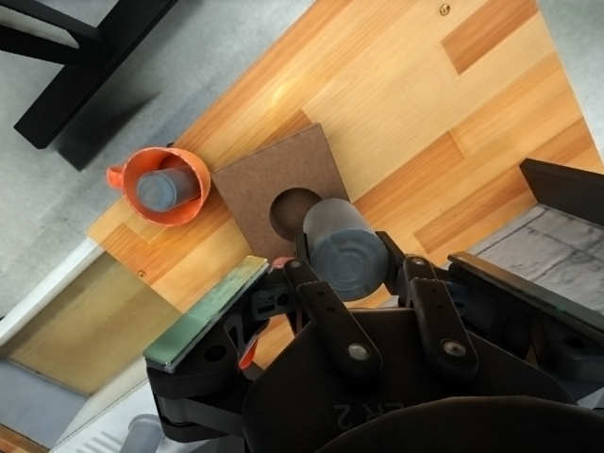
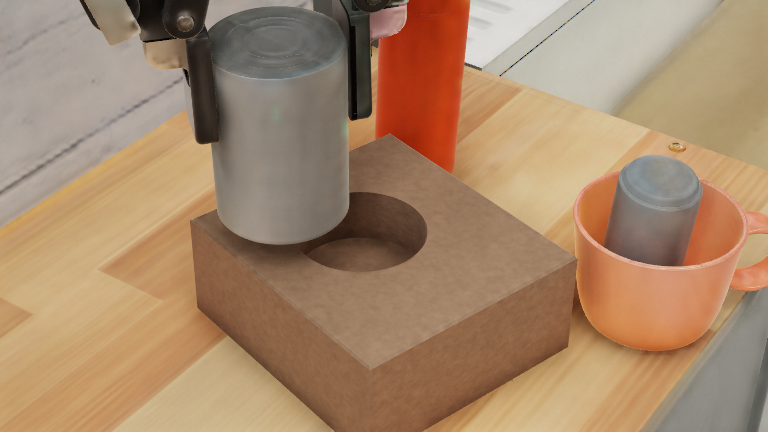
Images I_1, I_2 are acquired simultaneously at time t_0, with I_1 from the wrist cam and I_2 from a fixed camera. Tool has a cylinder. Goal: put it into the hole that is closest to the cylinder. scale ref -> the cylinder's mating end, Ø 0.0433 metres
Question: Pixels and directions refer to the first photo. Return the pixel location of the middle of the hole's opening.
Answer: [298, 216]
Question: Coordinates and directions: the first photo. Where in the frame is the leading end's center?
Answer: [332, 226]
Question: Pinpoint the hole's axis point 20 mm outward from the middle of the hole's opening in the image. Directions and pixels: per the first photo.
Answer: [298, 225]
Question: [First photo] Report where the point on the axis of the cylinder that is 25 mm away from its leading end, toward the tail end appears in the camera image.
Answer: [337, 240]
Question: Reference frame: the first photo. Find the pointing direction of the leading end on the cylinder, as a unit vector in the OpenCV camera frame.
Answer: [-0.04, -0.35, 0.94]
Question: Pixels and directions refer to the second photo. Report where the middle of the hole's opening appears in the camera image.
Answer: [360, 230]
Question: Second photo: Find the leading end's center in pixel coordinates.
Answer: [283, 204]
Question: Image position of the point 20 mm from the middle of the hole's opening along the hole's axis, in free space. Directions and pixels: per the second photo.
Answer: [360, 180]
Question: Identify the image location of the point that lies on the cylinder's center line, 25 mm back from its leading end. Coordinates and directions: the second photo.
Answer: [279, 141]
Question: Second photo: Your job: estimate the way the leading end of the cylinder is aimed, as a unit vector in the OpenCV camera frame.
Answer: [0.00, 0.80, 0.60]
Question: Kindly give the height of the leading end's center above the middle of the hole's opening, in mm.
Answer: 12
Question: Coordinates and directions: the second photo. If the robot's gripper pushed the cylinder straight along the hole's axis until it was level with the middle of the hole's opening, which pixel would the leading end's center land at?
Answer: [284, 234]
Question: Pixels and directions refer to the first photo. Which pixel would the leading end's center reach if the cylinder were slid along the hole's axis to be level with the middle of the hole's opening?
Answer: [330, 220]
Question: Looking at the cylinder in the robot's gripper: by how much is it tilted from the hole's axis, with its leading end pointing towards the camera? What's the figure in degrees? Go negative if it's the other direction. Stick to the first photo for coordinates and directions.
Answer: -1
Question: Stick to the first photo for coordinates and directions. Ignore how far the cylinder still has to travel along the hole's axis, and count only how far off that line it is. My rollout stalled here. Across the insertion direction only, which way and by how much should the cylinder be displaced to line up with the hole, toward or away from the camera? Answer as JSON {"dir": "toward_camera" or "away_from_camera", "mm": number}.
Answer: {"dir": "toward_camera", "mm": 9}
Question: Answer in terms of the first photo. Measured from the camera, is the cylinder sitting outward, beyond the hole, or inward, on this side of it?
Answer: Outward
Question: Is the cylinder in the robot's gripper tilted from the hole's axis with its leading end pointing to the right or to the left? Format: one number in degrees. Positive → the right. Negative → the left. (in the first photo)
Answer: -1
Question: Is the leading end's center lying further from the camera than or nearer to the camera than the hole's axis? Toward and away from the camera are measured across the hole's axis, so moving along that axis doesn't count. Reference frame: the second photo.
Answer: nearer
